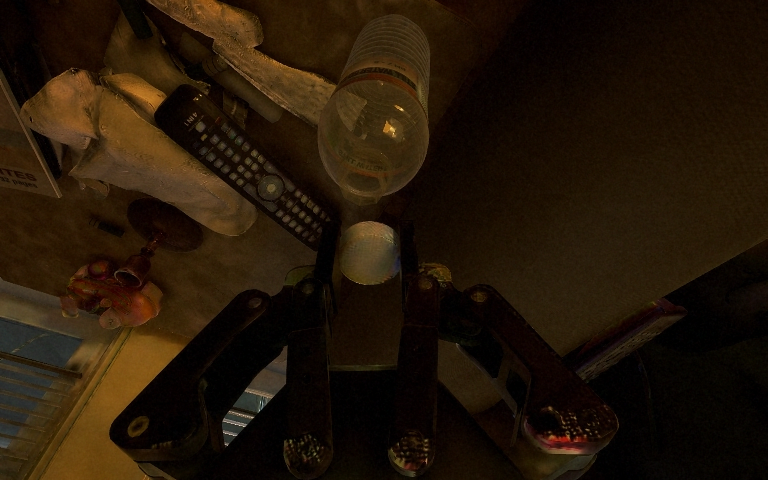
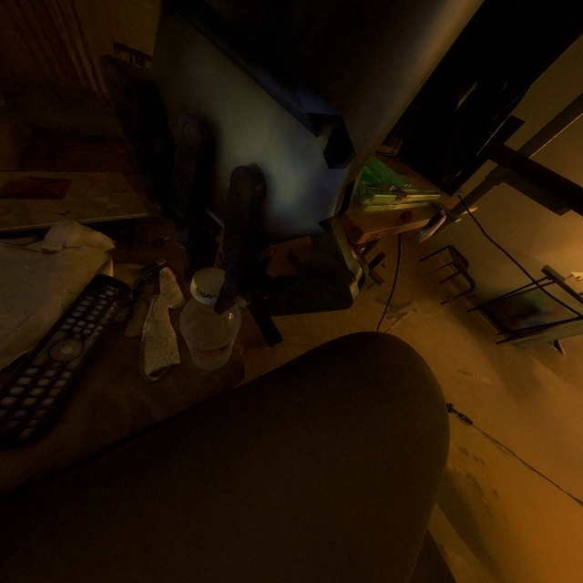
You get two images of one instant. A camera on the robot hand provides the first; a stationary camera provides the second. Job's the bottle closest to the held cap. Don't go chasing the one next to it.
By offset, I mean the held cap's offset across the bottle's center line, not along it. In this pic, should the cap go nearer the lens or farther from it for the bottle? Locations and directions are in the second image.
Farther

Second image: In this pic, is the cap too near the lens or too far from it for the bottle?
Too near

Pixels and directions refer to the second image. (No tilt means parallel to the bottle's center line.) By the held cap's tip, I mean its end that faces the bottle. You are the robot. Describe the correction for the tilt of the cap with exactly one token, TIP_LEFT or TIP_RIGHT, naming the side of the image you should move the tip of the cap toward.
TIP_RIGHT

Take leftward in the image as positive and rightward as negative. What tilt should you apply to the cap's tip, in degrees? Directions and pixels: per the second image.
-11°
